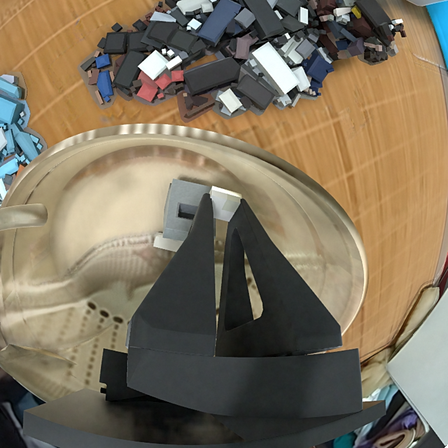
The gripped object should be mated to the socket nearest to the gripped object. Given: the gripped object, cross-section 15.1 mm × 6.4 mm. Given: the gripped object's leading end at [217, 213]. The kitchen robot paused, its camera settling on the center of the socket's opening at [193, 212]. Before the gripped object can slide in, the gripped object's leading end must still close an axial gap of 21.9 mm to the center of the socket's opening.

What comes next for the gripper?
Tilt the gripped object's rear end 2.4° right and 4.6° to the near side, pivoting on its leading end. Roll it 4.3° counterclockwise, as seen from its rear end. Move the gripped object 12.0 mm left and 9.5 mm to the far side. Then slide it straight in.
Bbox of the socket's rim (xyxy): [177, 203, 208, 222]
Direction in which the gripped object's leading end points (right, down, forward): [-0.34, 0.57, 0.75]
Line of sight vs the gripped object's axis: 42.9°
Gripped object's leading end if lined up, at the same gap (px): [203, 191]
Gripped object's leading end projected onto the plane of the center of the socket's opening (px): [205, 233]
